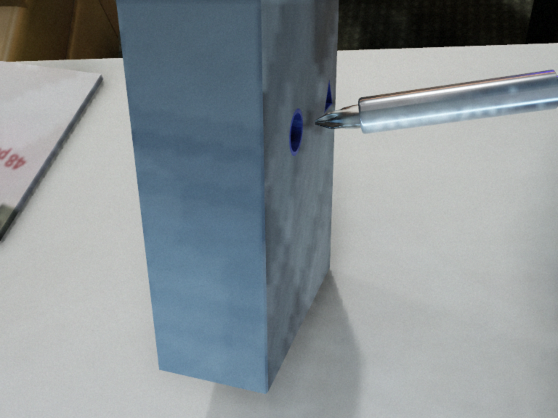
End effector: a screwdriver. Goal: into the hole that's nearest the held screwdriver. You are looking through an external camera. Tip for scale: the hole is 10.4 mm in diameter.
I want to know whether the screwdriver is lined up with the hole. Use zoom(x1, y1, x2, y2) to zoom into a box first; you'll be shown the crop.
zoom(220, 10, 420, 210)
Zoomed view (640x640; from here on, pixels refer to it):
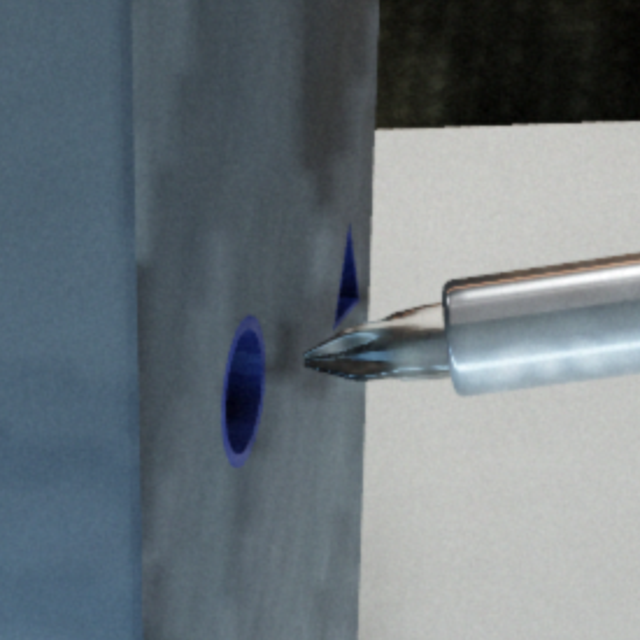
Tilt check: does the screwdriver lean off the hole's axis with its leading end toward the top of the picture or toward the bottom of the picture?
down
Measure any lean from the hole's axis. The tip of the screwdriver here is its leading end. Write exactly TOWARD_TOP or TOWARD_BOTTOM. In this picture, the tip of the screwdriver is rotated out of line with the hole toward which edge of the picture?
TOWARD_BOTTOM
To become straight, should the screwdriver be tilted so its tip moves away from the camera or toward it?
It should be tilted so its tip moves away from the camera.
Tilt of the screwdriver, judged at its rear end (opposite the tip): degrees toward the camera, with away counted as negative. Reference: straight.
-5°
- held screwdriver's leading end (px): (304, 360)
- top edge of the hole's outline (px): (250, 328)
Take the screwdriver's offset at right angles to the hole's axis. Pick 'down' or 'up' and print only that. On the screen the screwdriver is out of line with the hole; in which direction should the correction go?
down
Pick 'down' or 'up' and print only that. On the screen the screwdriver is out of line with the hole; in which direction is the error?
up
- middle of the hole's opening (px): (244, 392)
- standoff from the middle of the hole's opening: 3.8 mm
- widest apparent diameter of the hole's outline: 126 px
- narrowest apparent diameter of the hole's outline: 34 px
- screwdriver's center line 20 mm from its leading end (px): (545, 326)
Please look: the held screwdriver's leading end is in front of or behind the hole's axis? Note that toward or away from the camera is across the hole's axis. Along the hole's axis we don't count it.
behind
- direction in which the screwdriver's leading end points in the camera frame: [-0.97, 0.10, 0.22]
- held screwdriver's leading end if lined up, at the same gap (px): (288, 396)
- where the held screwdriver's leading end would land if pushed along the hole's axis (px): (260, 356)
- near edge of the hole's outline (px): (226, 390)
